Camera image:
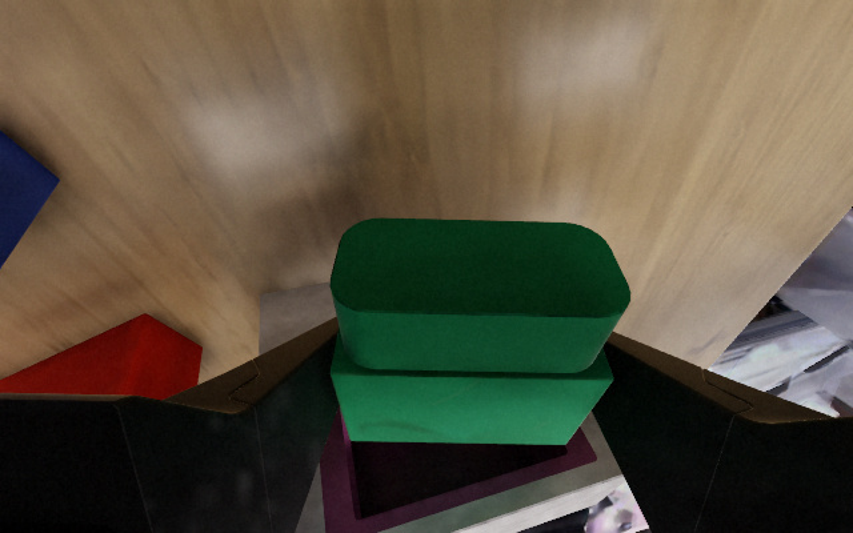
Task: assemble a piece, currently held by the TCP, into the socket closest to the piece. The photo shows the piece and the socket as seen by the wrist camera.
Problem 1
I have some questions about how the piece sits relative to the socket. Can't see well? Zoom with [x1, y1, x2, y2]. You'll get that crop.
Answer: [260, 113, 680, 533]
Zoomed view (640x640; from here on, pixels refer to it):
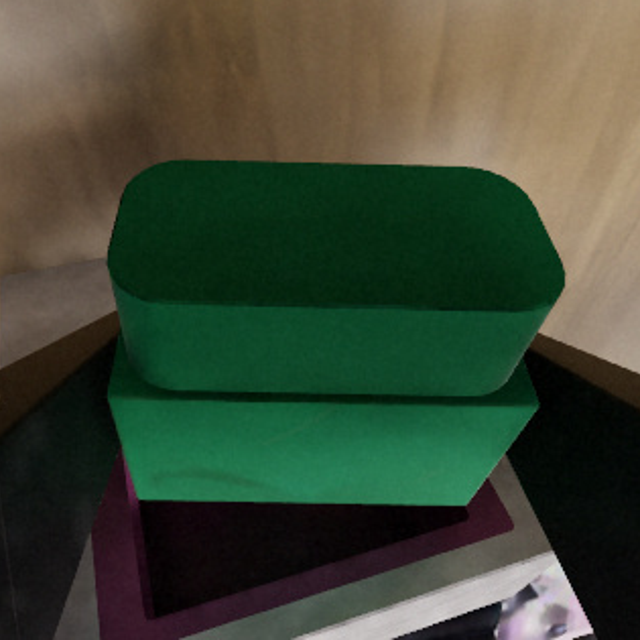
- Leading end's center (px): (299, 425)
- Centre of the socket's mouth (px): (289, 479)
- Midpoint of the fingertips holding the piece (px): (300, 341)
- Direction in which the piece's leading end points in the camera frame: [-0.02, 0.71, 0.71]
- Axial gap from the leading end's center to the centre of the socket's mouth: 10 mm

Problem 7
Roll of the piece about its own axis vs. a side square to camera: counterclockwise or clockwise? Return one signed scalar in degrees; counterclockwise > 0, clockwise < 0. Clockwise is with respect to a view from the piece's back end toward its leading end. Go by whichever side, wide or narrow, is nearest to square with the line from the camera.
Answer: 11

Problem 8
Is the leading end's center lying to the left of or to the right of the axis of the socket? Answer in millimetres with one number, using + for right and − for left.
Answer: 0

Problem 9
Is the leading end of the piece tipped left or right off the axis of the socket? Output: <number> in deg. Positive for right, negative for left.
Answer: 0

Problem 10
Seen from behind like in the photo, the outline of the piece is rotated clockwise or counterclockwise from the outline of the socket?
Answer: clockwise

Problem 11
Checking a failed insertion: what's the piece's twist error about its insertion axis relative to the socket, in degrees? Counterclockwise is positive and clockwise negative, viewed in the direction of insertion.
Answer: -16°

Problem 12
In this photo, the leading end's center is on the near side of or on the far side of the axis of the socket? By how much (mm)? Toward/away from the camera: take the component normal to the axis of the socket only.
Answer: Far side, 7 mm
